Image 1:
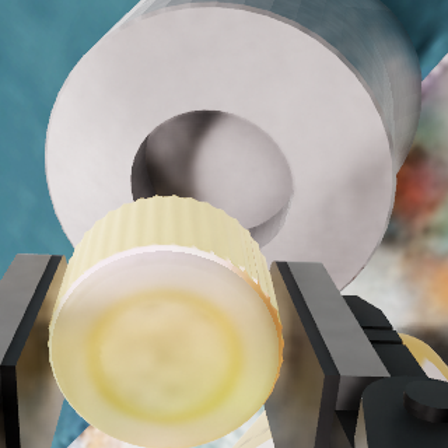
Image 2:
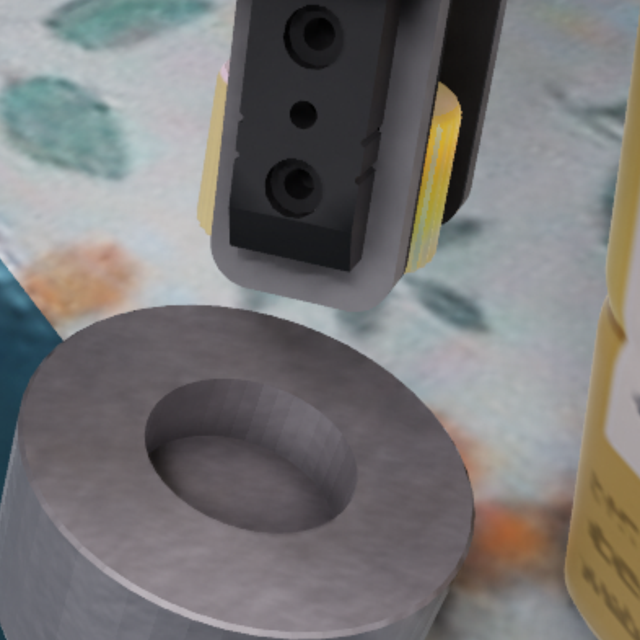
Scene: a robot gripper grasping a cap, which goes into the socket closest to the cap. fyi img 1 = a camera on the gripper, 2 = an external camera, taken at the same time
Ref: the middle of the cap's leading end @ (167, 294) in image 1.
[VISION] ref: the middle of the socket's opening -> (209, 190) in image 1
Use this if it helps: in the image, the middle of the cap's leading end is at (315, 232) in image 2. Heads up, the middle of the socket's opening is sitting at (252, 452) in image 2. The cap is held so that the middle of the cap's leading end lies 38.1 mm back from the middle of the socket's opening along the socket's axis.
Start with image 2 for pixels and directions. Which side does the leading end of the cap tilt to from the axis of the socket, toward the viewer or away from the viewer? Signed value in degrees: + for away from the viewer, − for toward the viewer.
-13

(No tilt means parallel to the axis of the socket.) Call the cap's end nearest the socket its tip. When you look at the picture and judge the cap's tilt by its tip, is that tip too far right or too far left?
The tip is too far right.

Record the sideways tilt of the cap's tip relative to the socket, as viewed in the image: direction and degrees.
Right, 8°

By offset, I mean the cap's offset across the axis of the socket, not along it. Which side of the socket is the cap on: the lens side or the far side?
the far side

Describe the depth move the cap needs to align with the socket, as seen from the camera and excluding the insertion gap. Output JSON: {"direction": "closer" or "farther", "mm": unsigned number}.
{"direction": "closer", "mm": 1}
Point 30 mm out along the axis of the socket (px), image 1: (176, 274)
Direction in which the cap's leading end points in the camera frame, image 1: [0.06, -0.45, 0.89]
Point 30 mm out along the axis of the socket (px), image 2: (309, 288)
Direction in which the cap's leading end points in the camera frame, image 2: [-0.13, 0.86, 0.49]
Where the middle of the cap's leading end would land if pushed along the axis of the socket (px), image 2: (242, 446)
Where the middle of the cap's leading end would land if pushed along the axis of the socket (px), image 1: (212, 182)
